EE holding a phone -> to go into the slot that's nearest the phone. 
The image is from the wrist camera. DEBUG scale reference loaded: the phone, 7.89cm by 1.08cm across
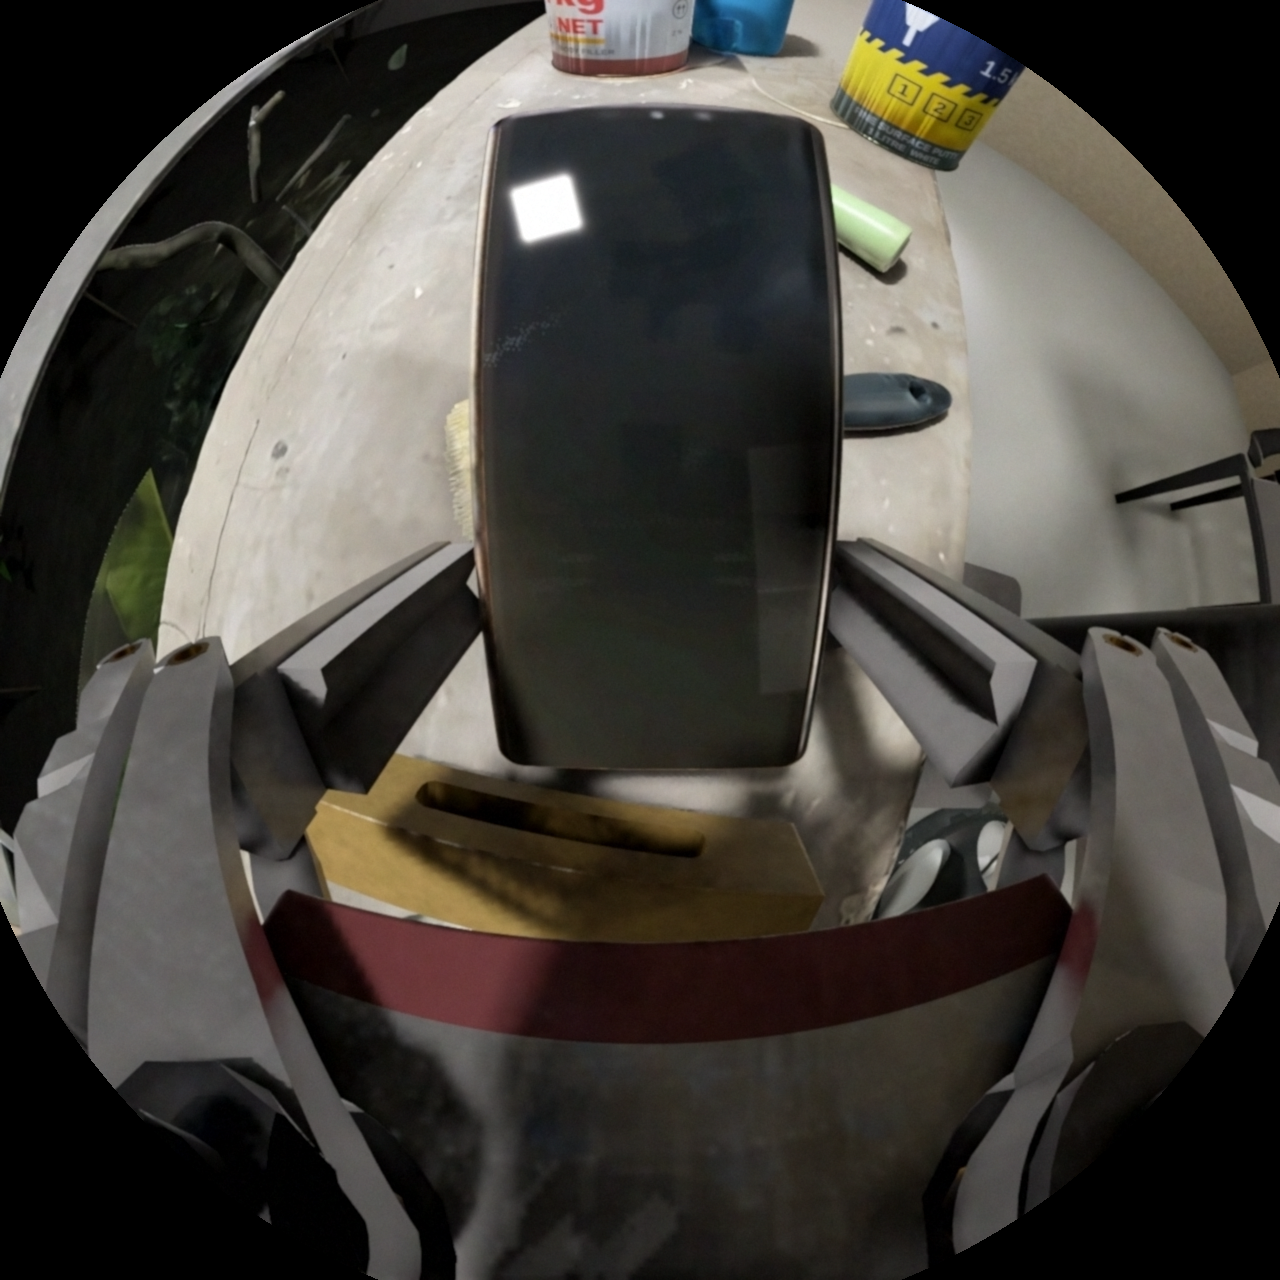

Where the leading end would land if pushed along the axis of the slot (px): x=638, y=830
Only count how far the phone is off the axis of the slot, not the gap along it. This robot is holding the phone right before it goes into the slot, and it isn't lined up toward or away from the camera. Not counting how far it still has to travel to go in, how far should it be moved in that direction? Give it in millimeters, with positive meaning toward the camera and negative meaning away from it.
+2.7 mm
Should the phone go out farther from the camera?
No
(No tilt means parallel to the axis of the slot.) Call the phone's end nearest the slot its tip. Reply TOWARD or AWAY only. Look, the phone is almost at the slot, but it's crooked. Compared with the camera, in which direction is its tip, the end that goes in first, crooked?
AWAY
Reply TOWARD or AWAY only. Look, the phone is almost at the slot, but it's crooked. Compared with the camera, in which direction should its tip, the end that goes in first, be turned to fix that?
TOWARD
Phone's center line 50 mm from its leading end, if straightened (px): x=691, y=564
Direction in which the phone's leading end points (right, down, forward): [0.00, 0.94, 0.35]
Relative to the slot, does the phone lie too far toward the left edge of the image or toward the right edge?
It lies too far toward the right edge.
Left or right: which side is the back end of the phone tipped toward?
Left
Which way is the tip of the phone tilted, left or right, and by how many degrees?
Right, 9 degrees
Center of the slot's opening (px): x=557, y=822
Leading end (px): x=652, y=761
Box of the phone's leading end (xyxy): [507, 747, 798, 773]
